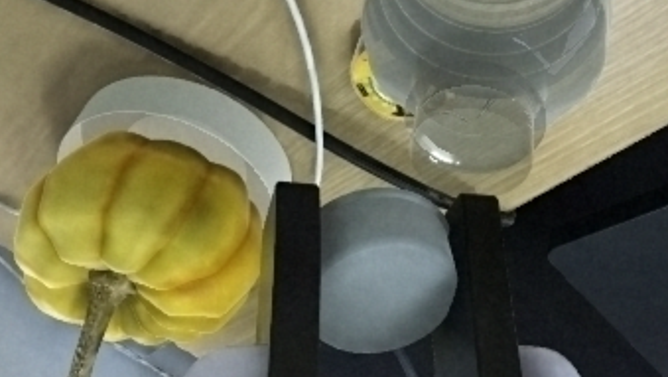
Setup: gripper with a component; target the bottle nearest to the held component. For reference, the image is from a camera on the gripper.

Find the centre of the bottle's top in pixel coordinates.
(473, 132)
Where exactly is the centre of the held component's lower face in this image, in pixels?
(372, 250)
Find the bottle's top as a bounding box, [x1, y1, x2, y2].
[413, 85, 533, 174]
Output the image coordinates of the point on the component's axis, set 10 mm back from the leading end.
(380, 291)
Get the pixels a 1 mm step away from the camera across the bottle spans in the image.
3.5
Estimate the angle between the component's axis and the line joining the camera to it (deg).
43.8°
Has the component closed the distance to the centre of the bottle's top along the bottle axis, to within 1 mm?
no
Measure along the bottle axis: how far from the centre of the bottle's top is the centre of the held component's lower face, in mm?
29.5 mm
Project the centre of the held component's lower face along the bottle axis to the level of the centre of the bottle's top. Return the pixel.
(397, 140)
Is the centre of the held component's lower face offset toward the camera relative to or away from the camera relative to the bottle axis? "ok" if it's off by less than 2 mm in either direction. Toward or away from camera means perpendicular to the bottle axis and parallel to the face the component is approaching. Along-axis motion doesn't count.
away
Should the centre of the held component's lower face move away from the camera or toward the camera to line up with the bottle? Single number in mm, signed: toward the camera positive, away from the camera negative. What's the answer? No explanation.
6.2
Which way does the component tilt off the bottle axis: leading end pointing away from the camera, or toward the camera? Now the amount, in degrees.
away, 10.1°
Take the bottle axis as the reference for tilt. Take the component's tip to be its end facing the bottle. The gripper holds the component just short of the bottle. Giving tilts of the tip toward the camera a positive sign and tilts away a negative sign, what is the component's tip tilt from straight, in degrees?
-10.1°
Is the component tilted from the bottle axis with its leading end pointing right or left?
left
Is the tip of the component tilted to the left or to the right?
The tip is tilted to the left.
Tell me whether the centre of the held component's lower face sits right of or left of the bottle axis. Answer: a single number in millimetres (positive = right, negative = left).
-15.6
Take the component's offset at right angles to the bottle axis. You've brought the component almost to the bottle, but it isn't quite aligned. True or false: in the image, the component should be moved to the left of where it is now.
False
